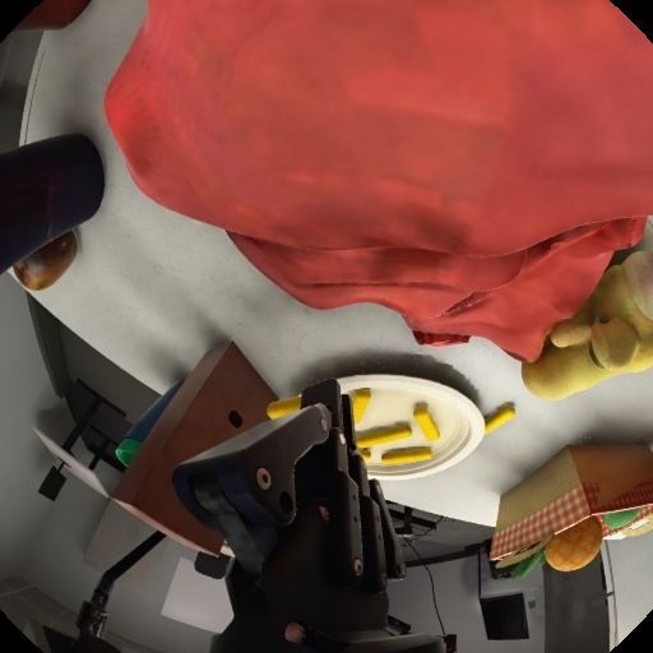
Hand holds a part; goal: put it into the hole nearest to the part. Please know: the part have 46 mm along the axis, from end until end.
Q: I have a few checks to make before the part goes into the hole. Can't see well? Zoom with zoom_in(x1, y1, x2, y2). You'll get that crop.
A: zoom_in(180, 350, 310, 480)
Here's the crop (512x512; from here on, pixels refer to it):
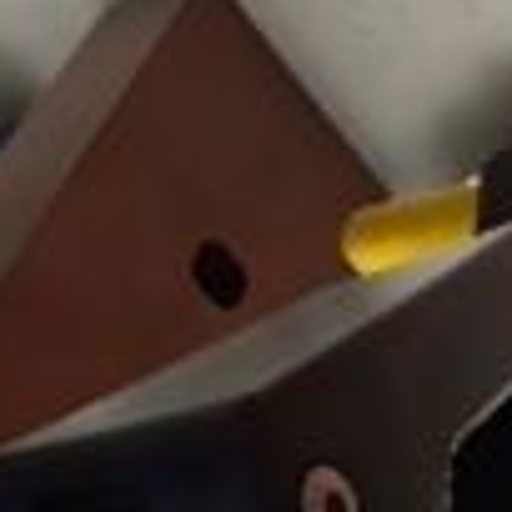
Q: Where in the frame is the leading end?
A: (357, 249)
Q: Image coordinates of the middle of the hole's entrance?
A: (219, 274)
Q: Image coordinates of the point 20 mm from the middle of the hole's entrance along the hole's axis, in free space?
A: (300, 261)
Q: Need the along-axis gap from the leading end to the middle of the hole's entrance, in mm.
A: 36 mm
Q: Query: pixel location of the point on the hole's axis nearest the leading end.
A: (375, 248)
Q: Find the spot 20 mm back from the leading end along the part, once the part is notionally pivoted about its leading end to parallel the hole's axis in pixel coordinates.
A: (460, 230)
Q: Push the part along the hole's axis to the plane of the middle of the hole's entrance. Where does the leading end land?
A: (201, 276)
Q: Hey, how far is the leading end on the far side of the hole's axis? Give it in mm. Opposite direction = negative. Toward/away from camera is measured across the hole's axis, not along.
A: -5
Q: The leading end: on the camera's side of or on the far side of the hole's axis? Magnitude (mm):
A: Camera's side, 5 mm
